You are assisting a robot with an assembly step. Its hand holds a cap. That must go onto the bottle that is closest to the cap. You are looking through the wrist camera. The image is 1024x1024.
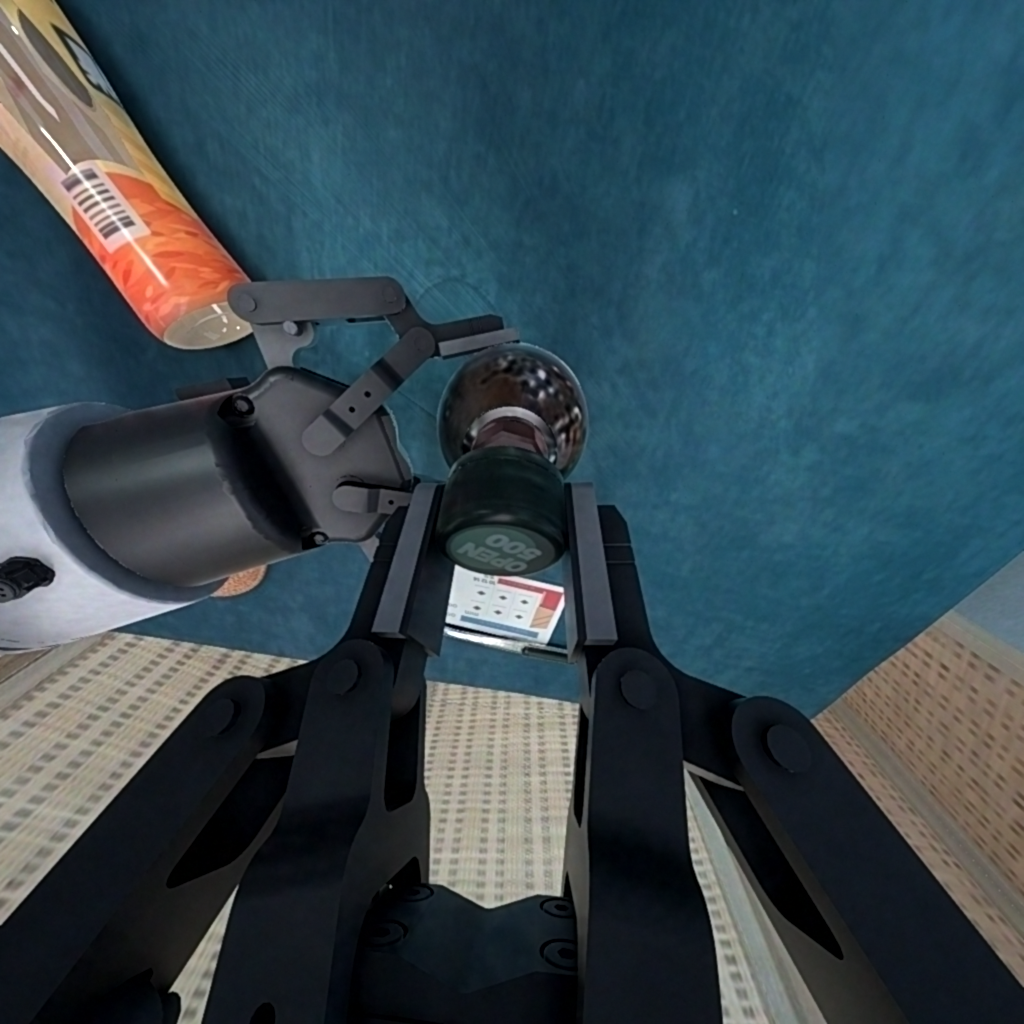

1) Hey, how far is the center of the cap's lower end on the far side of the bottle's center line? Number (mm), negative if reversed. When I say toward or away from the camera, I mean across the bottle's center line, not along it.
-0.2

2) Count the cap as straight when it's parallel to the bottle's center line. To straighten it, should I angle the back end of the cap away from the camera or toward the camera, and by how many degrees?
Toward the camera, 27 degrees

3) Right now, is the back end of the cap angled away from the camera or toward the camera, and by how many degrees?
Away from the camera, 27 degrees

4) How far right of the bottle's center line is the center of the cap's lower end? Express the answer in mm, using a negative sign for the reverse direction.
-0.3
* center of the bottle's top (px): (508, 474)
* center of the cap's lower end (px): (505, 487)
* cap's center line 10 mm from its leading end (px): (503, 519)
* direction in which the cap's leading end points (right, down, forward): [0.05, -0.82, 0.57]
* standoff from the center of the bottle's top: 10.2 mm
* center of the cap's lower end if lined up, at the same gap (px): (506, 488)
